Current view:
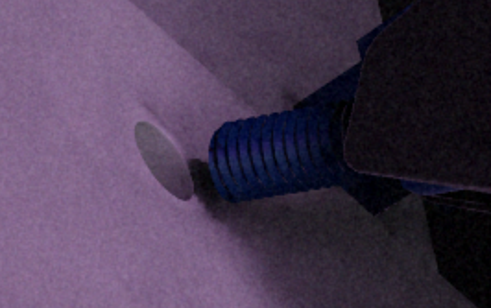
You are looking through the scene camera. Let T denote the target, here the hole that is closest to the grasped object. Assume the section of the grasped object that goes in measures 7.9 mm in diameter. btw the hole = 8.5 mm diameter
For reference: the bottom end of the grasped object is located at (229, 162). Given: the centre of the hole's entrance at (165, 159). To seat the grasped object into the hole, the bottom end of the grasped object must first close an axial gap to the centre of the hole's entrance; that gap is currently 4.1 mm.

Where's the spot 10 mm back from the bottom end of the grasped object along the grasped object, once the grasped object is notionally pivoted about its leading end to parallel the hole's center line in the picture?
(311, 108)
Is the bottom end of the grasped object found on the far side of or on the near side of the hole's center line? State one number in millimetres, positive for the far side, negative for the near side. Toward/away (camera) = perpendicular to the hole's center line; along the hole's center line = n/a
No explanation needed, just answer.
3
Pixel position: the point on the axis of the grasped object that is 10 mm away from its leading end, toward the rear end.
(318, 147)
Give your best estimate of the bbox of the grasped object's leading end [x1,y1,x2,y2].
[207, 122, 250, 203]
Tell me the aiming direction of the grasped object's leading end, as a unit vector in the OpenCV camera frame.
[-0.85, 0.16, 0.50]
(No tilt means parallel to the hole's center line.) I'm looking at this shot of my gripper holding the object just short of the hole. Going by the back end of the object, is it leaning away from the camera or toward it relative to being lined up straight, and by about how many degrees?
Toward the camera, 12°
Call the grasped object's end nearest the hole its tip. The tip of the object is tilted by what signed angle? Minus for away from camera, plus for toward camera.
-12°
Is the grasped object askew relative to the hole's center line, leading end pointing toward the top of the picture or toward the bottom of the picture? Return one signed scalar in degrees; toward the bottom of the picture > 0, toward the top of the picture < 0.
-20
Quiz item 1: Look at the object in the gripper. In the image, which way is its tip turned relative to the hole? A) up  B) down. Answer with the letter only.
A
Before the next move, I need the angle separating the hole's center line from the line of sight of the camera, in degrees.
68
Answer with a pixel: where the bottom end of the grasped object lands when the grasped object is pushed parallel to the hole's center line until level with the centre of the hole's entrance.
(195, 185)
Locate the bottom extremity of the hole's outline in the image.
(190, 197)
